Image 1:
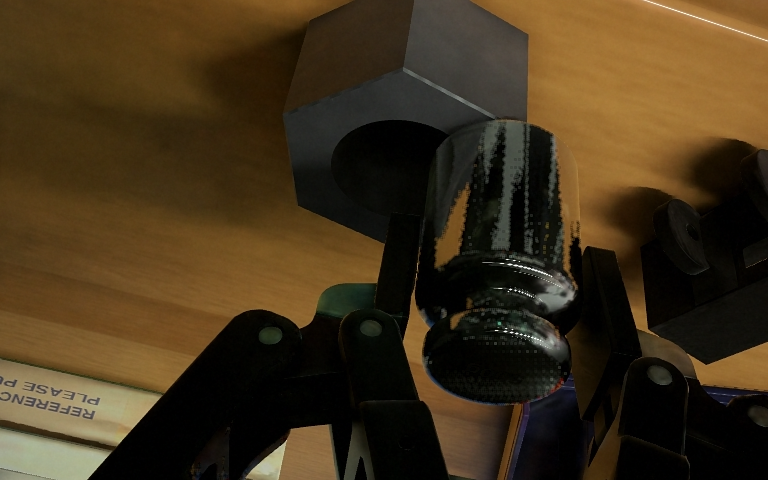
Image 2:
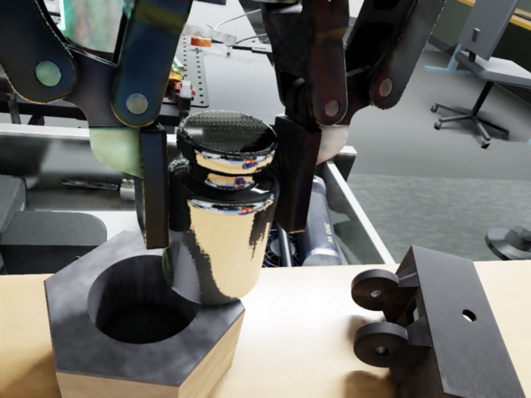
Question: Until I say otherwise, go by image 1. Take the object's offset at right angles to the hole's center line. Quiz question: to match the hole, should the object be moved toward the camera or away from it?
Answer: Away from it
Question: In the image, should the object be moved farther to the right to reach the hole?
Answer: No
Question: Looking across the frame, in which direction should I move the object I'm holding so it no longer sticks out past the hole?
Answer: To the left.
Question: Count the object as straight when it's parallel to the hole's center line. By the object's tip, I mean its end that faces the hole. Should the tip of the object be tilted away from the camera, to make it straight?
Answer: No
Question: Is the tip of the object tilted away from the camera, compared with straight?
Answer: Yes
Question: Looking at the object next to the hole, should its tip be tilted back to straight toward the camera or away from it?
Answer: Its tip should be tilted back toward the camera.
